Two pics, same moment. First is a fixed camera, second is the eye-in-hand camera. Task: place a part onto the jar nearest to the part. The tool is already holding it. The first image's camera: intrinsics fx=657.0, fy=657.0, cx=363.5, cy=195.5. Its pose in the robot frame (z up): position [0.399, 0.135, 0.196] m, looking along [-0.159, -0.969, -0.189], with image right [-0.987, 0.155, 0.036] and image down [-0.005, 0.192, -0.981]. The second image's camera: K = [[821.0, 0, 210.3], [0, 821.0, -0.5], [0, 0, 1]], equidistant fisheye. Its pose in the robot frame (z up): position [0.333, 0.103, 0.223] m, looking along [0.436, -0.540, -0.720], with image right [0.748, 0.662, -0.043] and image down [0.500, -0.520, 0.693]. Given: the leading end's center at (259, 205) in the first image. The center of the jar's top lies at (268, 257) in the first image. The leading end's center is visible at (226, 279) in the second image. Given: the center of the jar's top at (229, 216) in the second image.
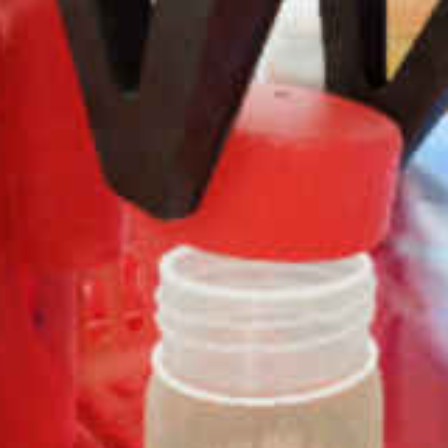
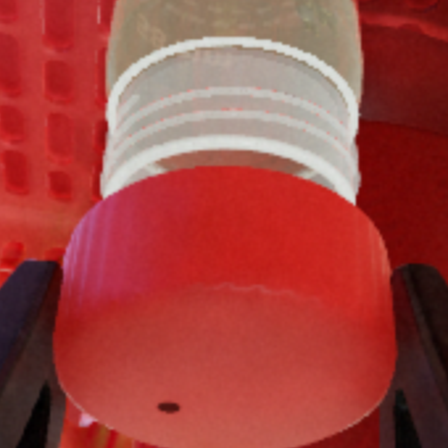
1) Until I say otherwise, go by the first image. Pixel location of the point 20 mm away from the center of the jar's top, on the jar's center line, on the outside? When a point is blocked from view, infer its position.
(269, 135)
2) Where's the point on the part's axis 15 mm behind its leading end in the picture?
(271, 116)
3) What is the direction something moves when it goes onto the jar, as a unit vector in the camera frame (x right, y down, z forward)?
[-0.04, 0.98, 0.19]
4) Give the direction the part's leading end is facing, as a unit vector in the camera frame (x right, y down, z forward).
[-0.18, 0.93, 0.31]
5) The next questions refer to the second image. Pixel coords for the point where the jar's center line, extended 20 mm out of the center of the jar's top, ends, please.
(224, 353)
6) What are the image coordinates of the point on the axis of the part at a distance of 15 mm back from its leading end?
(224, 374)
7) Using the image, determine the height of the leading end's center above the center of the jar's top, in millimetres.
8 mm
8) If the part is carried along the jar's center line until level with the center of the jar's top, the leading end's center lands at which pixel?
(228, 225)
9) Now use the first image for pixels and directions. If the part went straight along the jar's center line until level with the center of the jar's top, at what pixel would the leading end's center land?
(259, 254)
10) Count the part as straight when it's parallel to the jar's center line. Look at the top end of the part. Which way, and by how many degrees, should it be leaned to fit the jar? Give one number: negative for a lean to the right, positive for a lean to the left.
+7°
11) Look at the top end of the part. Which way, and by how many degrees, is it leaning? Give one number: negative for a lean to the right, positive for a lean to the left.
-7°
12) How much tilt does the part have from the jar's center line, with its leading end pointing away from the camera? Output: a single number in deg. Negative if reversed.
9
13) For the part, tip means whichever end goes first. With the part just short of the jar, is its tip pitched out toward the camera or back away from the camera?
Back away from the camera
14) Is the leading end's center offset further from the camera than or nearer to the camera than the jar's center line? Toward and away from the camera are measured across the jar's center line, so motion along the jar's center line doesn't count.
Further
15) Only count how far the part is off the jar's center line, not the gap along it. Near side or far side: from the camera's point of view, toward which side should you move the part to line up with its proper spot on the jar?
Near side
